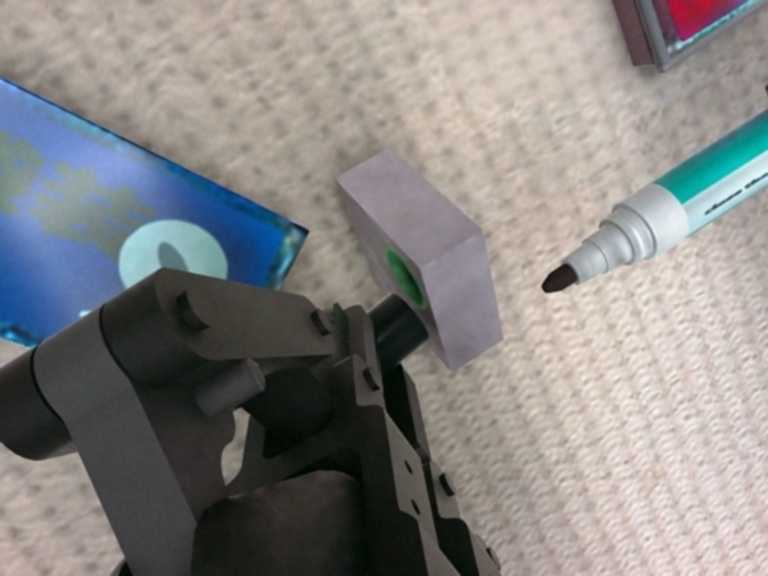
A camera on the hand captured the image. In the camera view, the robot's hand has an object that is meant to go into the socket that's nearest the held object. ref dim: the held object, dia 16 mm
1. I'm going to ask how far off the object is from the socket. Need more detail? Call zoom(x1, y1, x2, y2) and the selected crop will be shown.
zoom(360, 220, 530, 390)
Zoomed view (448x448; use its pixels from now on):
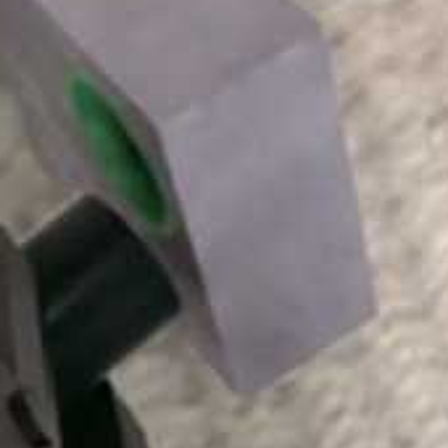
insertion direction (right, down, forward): [0.84, -0.51, 0.18]
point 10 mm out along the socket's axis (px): (34, 204)
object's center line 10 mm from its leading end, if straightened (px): (49, 304)
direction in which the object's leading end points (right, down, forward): [0.77, -0.61, 0.18]
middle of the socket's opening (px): (118, 153)
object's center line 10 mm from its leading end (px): (56, 313)
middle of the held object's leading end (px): (133, 252)
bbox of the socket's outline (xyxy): [72, 78, 166, 227]
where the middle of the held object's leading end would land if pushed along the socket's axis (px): (163, 233)
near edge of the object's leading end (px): (147, 245)

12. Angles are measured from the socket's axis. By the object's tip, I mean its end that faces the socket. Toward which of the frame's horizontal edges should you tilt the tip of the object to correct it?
Toward the bottom edge

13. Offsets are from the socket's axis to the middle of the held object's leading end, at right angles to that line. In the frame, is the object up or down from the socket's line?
It's down from the line in the frame.
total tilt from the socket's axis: 7 degrees
